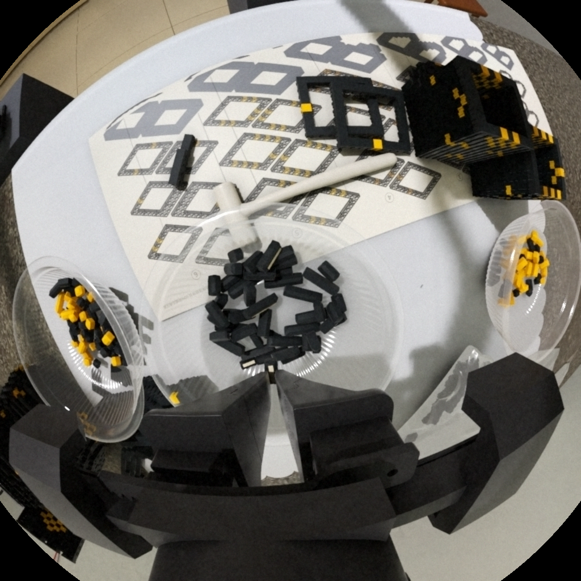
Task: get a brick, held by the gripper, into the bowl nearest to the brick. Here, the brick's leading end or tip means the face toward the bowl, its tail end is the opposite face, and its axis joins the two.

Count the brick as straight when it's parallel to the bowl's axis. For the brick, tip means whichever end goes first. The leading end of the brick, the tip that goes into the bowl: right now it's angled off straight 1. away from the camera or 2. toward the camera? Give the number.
1

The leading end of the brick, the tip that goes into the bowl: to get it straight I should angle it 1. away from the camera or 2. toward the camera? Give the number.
2

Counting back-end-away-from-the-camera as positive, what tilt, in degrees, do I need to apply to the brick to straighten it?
11 degrees

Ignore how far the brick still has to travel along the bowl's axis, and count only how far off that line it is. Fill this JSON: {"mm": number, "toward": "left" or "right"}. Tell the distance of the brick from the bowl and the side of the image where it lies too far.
{"mm": 1.2, "toward": "right"}

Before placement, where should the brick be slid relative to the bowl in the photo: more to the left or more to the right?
It should be slid more to the left.

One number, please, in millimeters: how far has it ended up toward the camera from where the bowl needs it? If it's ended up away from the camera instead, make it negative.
-6.9 mm

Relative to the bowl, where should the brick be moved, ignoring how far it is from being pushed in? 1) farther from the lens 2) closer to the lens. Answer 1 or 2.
2

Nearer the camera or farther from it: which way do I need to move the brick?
Nearer the camera.
